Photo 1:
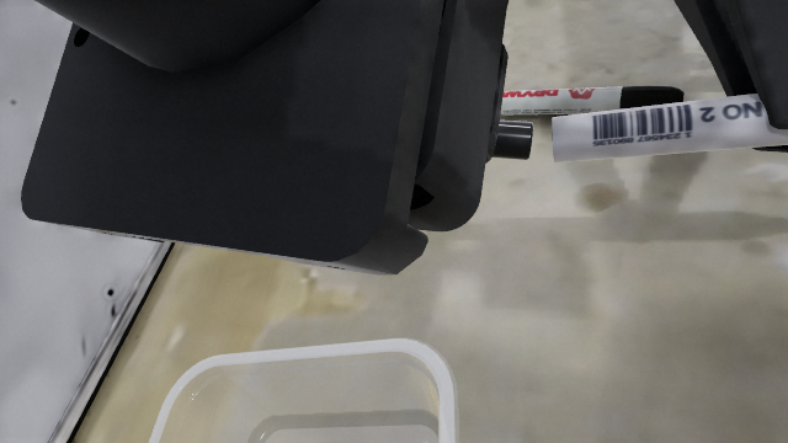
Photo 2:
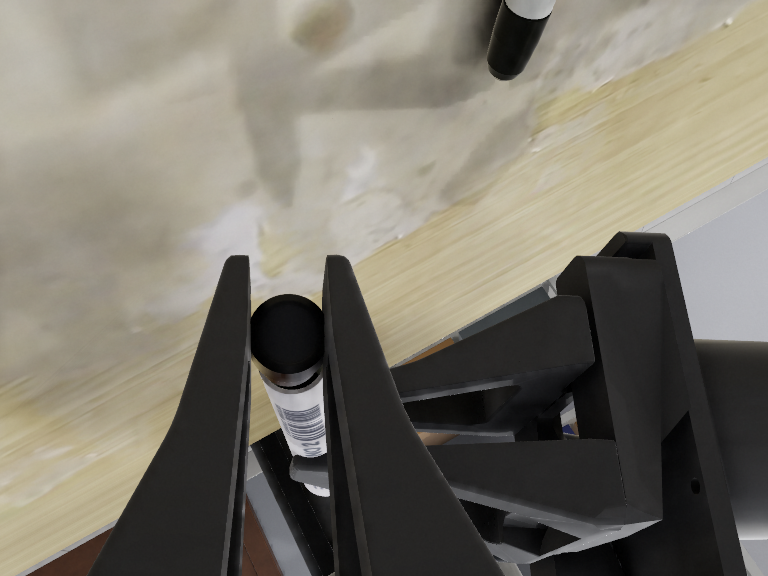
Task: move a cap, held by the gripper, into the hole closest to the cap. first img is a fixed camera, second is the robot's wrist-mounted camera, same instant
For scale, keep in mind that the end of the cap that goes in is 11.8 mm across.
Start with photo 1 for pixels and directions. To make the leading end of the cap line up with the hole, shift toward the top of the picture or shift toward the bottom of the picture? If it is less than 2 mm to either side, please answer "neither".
neither
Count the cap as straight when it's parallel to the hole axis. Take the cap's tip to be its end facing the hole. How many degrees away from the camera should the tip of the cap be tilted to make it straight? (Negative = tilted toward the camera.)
-9°
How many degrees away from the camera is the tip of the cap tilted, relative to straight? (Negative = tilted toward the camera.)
9°
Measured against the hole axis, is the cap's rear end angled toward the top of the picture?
Yes
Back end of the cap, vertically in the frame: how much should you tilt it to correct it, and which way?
10°, down
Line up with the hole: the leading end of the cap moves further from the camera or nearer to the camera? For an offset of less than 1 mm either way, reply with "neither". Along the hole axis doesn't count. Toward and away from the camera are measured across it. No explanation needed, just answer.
Further
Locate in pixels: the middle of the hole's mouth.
x=553, y=140
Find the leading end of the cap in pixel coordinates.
x=531, y=141
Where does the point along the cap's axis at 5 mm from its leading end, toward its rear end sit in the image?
x=514, y=140
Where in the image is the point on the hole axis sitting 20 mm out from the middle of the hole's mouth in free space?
x=488, y=146
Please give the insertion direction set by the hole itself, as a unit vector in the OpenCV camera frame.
[0.92, -0.03, -0.39]
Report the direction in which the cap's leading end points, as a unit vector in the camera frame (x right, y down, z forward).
[0.97, 0.11, -0.22]
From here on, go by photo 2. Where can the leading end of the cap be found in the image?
x=288, y=356
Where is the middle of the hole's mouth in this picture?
x=293, y=360
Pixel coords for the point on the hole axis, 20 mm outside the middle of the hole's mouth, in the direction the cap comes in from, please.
x=282, y=320
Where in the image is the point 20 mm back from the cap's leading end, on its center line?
x=288, y=337
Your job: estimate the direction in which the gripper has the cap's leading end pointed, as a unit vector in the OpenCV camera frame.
[-0.11, 0.24, 0.96]
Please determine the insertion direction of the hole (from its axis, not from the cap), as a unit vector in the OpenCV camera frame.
[0.00, 0.43, 0.90]
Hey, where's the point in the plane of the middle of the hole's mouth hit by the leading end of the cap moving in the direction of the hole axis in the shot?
x=292, y=367
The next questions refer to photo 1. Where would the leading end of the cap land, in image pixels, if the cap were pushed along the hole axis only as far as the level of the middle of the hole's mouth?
x=553, y=139
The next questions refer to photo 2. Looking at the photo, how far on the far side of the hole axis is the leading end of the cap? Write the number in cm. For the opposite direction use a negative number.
-0.1
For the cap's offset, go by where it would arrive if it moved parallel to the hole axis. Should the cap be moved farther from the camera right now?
Yes
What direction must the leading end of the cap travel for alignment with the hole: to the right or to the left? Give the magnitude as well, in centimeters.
Right, 0.1 cm
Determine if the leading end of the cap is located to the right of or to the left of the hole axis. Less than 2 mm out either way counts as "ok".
ok
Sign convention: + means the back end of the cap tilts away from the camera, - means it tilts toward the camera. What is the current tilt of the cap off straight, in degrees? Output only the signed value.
-13
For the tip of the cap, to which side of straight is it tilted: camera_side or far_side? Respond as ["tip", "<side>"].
["tip", "far_side"]
